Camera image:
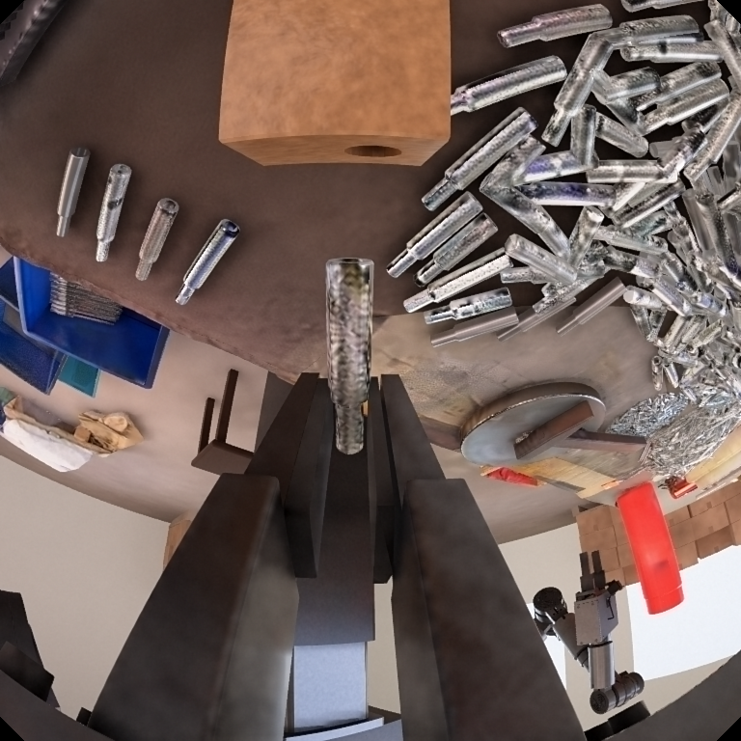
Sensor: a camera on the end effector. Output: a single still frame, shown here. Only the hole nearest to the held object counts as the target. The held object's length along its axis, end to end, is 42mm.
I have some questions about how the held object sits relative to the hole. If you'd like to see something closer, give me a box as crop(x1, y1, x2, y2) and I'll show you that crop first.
crop(140, 50, 560, 470)
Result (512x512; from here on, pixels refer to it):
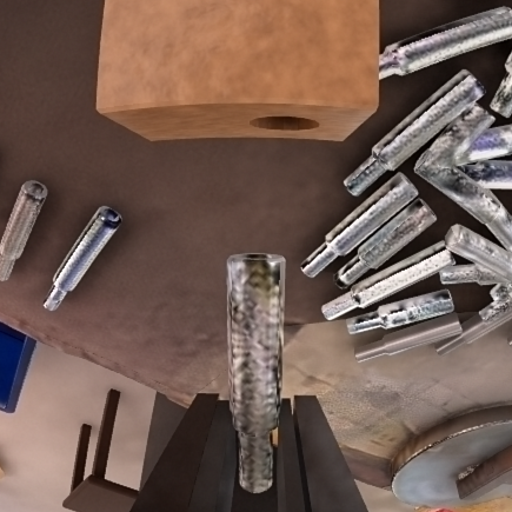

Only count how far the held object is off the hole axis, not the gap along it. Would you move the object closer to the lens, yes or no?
Yes

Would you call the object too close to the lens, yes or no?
No

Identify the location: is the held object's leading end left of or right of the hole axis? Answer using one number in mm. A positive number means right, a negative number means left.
-3.5

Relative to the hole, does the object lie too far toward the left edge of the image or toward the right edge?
It lies too far toward the left edge.

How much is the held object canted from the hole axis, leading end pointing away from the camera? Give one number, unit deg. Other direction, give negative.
-1

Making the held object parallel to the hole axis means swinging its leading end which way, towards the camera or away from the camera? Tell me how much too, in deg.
1° away
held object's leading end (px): [256, 256]
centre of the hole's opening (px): [284, 123]
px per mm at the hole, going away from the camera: 1.4
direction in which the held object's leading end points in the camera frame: [0.02, -0.91, -0.42]
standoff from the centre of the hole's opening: 19.6 mm
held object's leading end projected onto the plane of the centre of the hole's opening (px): [259, 129]
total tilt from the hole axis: 1°
